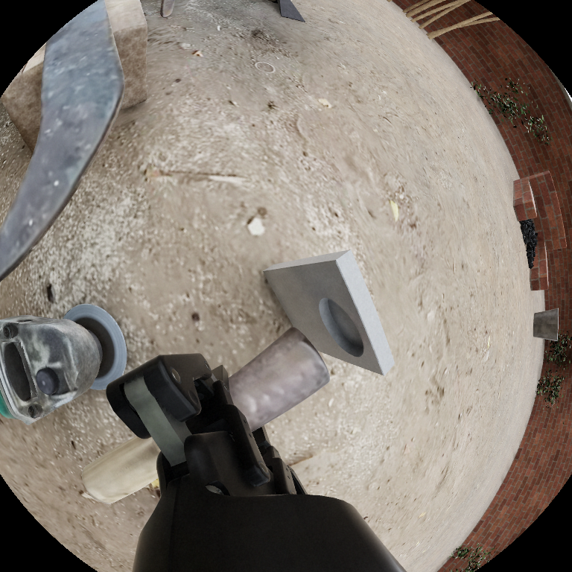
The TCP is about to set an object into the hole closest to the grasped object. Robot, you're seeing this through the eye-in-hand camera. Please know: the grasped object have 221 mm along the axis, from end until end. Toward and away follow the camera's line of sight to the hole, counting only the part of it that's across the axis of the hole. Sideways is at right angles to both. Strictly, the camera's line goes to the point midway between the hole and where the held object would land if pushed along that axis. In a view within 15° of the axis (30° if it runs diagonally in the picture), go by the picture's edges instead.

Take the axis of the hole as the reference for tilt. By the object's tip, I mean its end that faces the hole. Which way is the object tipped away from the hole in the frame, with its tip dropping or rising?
dropping
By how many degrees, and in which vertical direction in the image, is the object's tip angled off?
2° down
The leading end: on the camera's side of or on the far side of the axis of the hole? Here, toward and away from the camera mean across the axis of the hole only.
Far side
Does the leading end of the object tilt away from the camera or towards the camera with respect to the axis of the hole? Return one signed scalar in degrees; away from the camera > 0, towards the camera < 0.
0
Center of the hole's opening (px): [340, 328]
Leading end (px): [310, 355]
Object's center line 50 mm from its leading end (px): [258, 393]
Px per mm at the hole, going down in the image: 1.3
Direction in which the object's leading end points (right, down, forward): [0.78, -0.50, 0.38]
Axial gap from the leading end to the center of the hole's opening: 28.2 mm
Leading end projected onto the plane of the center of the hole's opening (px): [334, 334]
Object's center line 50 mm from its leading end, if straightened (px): [259, 395]
